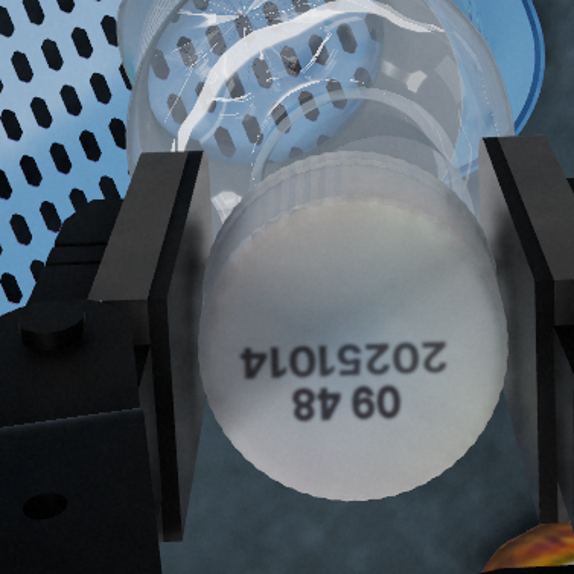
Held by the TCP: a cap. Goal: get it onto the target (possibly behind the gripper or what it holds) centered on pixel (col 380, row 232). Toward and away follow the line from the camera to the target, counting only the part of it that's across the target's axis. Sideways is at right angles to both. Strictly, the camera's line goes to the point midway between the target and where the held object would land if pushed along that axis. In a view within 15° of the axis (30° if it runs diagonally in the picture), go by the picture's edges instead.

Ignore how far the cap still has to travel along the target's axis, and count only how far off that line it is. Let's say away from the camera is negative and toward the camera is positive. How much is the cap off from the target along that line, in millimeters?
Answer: +9 mm

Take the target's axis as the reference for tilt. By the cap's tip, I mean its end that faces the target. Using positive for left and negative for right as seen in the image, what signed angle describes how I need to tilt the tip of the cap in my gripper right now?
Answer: 8°

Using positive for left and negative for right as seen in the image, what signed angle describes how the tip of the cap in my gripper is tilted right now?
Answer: -8°

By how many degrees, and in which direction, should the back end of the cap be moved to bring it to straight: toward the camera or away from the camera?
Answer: 6°, away from the camera

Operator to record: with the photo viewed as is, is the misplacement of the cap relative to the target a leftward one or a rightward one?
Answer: Leftward

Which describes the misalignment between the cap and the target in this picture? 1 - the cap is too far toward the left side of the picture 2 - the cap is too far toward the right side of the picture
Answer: 1
